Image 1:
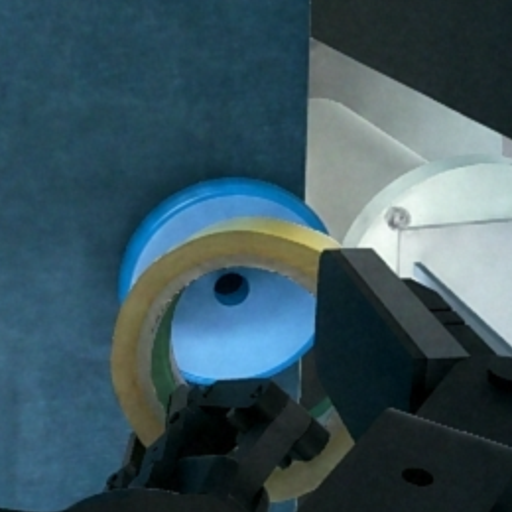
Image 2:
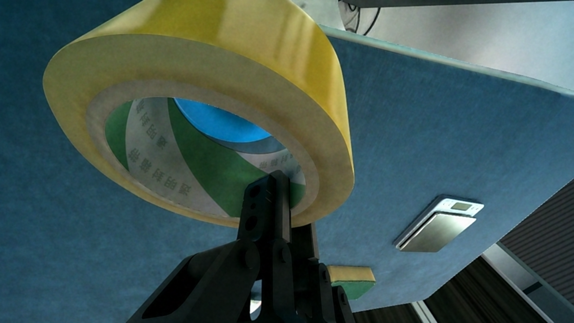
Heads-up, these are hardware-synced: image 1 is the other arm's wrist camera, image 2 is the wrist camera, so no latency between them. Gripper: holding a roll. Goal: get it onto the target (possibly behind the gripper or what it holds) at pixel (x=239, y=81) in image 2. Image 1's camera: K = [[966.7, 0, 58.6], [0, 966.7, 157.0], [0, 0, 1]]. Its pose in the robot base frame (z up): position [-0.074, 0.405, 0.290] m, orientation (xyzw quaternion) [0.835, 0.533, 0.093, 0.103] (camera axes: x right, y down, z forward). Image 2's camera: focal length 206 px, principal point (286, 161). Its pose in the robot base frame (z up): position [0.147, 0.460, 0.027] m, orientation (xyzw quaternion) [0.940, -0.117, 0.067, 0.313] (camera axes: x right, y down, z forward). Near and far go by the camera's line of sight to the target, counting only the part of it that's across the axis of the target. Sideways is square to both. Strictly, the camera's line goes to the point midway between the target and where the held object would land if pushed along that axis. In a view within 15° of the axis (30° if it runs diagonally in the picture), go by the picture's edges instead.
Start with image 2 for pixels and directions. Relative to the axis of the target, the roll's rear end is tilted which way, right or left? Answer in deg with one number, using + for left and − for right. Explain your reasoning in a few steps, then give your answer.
Leading end at (242, 106)
30 mm back along its center line: (224, 149)
If it were straight, that would be at (243, 133)
The difference has a component of 22.0 px left
At about 2.41 px/mm, that's 22.0 / 2.41 = 9.1 mm
Its rear end leans asin(9.1 / 30) = 18° that way, so its leading end points right
Final answer: 18

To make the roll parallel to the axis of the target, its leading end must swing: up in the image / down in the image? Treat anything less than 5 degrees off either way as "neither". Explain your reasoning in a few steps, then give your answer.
Leading end at (242, 106)
30 mm back along its center line: (224, 149)
If it were straight, that would be at (243, 133)
The difference has a component of 17.2 px down in the image
At about 2.07 px/mm, that's 17.2 / 2.07 = 8.3 mm
Its rear end leans asin(8.3 / 30) = 16° that way, so its leading end points up in the image
Final answer: down

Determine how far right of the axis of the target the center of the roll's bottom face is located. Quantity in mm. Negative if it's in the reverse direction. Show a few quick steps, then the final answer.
Leading end at (242, 106), target at (239, 81)
Gap along the axis ≈ 50.6 mm
Pushed straight on, it lands at (240, 81)
Its miss has a component of 0.4 px right
Scale that way ≈ 1.41 px/mm
Offset = 0.4 / 1.41 = 0.3 mm
Final answer: 0.3
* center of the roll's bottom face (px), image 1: (257, 338)
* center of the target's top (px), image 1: (231, 289)
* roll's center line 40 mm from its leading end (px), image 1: (246, 359)
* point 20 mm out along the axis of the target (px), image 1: (241, 307)
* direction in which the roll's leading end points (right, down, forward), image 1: [0.30, -0.03, 0.95]
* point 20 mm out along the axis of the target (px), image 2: (240, 89)
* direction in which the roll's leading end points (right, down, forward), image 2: [0.12, -0.78, 0.61]
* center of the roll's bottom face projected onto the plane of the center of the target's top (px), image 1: (231, 290)

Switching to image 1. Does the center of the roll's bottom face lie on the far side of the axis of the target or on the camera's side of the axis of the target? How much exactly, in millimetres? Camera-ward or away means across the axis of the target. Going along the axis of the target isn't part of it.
far side, 0.2 mm
